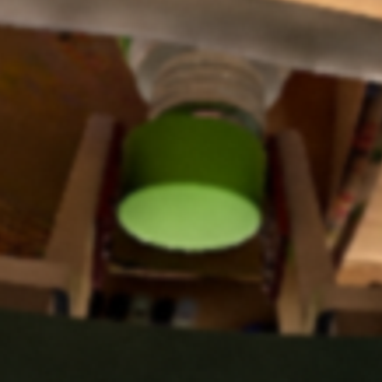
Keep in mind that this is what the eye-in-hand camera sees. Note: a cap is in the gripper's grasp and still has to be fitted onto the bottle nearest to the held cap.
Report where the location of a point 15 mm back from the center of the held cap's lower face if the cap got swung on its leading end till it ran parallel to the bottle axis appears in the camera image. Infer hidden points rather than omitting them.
(189, 213)

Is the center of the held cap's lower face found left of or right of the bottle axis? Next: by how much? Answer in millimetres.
Left, 2.7 mm

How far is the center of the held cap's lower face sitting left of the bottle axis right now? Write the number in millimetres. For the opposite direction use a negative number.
2.7

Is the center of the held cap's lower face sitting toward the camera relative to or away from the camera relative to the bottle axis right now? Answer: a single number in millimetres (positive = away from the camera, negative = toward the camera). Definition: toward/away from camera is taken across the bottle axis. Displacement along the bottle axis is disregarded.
0.3

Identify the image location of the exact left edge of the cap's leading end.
(120, 150)

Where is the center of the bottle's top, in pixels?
(206, 134)

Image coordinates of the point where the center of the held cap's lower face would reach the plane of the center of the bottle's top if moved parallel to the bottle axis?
(194, 134)

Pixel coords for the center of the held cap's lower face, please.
(192, 154)
